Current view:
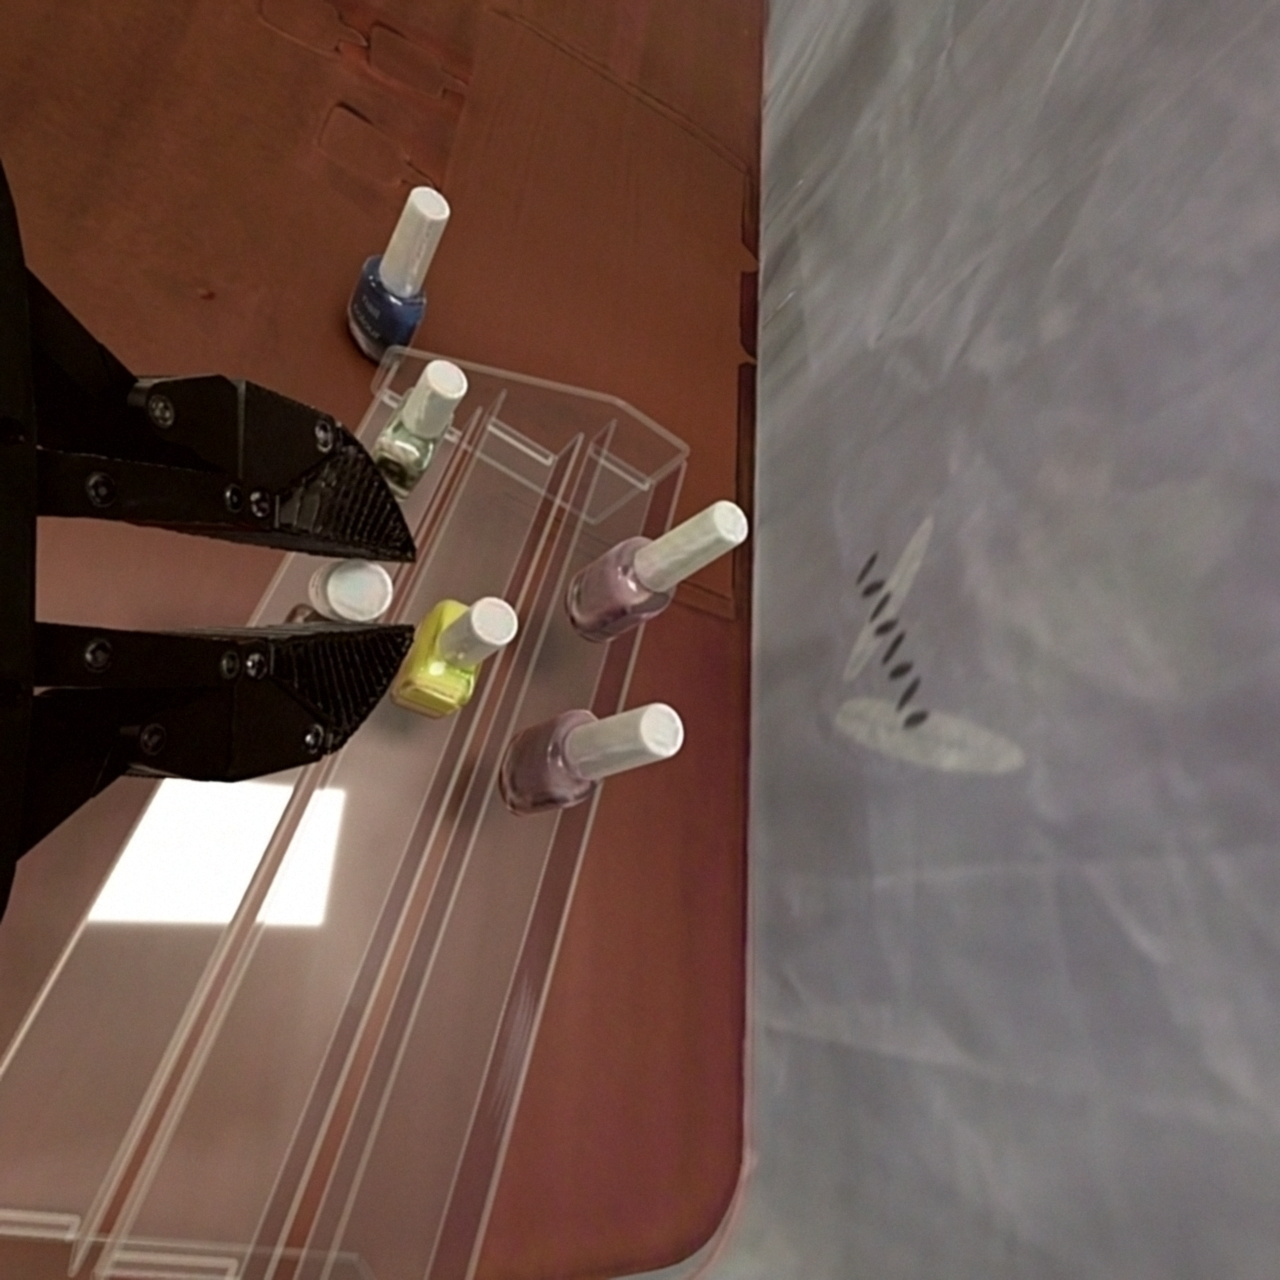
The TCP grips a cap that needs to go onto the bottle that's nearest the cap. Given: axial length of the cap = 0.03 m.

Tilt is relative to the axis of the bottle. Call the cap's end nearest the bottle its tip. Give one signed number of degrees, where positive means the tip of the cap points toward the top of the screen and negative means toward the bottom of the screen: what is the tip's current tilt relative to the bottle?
20
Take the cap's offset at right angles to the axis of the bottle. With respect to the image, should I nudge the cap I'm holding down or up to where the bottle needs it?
down
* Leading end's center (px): x=340, y=591
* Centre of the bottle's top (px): x=323, y=627
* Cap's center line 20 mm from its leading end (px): x=352, y=590
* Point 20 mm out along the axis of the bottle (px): x=337, y=606
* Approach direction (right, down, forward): [-0.55, 0.28, 0.79]
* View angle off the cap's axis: 8 degrees
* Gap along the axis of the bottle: 24 mm
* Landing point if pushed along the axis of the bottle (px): x=323, y=616
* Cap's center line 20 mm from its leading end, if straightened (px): x=357, y=565
